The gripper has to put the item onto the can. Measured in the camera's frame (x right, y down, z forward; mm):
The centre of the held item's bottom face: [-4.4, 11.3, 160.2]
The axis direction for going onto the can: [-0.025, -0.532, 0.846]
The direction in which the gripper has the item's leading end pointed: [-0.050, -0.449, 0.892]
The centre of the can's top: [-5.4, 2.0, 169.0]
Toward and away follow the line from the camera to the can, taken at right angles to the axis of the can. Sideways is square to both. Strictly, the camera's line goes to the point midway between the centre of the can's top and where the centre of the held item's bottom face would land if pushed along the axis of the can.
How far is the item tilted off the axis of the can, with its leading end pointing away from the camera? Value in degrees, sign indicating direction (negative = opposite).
5.4
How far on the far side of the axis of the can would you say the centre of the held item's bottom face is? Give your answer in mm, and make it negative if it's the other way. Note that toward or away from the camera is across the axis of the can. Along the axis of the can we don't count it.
3.1
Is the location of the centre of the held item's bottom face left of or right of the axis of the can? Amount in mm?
right, 0.7 mm
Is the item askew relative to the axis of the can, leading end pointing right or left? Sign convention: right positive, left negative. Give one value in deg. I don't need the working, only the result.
-1.3
